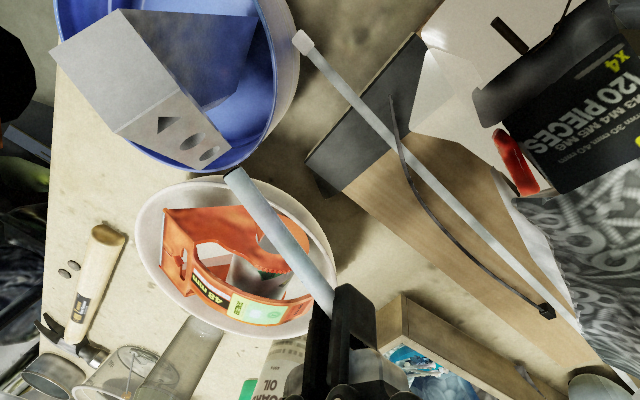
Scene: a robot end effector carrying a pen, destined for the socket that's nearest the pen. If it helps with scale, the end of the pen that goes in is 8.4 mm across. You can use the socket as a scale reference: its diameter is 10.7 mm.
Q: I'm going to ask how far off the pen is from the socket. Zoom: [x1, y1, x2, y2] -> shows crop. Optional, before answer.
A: [170, 90, 310, 230]
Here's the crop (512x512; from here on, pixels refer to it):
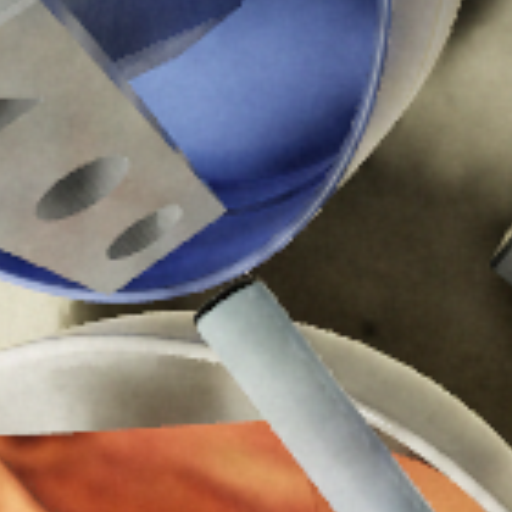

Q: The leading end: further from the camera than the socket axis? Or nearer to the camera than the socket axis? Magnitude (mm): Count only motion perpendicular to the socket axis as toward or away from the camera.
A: Further, 2.0 mm

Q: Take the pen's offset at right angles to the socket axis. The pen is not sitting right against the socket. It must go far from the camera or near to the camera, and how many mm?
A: Near to the camera, by 2.0 mm.
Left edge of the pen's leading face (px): [189, 319]

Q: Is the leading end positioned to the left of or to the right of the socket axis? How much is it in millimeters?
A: Right, 4.5 mm
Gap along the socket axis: 16.6 mm
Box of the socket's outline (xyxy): [35, 155, 129, 221]
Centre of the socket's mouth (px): [83, 188]

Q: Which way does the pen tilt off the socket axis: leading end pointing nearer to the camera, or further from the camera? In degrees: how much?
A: Nearer, 4°

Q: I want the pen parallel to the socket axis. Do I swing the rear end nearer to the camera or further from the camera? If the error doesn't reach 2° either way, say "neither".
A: Nearer
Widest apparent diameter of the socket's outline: 108 px
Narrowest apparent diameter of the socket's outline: 40 px
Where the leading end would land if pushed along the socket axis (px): [124, 170]
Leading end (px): [223, 296]
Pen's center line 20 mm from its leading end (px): [338, 448]
